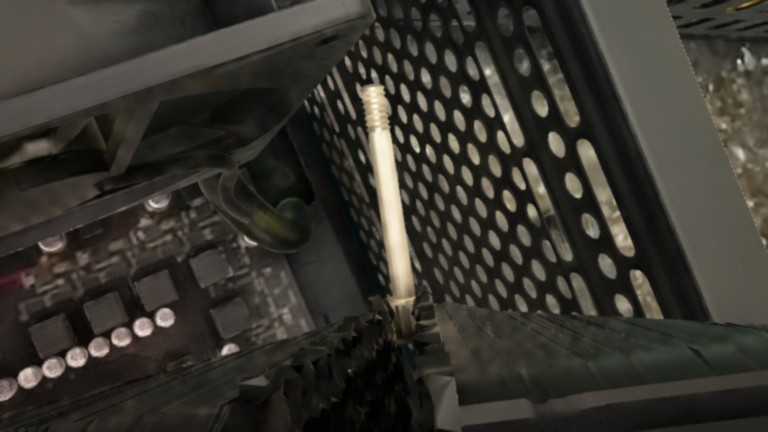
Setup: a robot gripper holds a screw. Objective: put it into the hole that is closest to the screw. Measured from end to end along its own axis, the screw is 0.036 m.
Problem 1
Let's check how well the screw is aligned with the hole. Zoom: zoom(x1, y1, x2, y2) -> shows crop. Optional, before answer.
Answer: zoom(260, 0, 650, 390)
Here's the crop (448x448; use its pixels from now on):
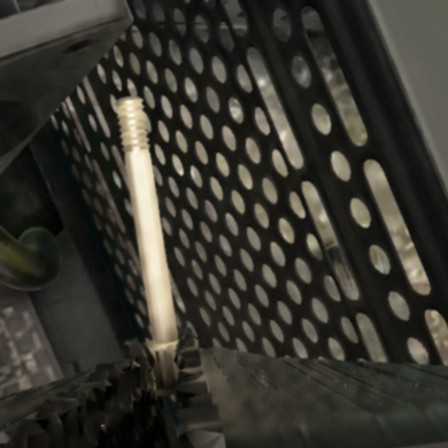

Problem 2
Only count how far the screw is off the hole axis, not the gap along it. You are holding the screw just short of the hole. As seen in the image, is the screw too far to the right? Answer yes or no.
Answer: Yes

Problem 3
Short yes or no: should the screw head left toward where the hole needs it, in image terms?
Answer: Yes

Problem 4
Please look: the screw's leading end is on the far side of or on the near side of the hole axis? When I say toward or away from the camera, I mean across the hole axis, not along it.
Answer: Near side

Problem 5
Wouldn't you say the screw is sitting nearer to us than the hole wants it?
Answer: Yes

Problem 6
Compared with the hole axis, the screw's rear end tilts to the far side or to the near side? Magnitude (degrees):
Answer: Near side, 1 degree

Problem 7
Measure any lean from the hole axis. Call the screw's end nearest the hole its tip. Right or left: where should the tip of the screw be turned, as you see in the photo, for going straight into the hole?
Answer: left

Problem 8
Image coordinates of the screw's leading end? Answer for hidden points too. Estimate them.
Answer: (128, 97)

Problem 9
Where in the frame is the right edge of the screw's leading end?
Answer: (142, 95)

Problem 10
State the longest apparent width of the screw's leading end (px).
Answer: 28 px

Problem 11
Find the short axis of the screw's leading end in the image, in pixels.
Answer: 4 px

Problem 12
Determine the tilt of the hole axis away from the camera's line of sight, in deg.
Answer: 79 degrees

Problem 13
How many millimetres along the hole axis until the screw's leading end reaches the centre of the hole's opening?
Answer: 8.4 mm

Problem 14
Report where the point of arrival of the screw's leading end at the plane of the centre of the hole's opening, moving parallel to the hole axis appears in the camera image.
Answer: (100, 33)

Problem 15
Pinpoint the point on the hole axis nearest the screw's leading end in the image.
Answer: (104, 109)

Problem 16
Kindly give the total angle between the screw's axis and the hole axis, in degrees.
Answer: 14 degrees
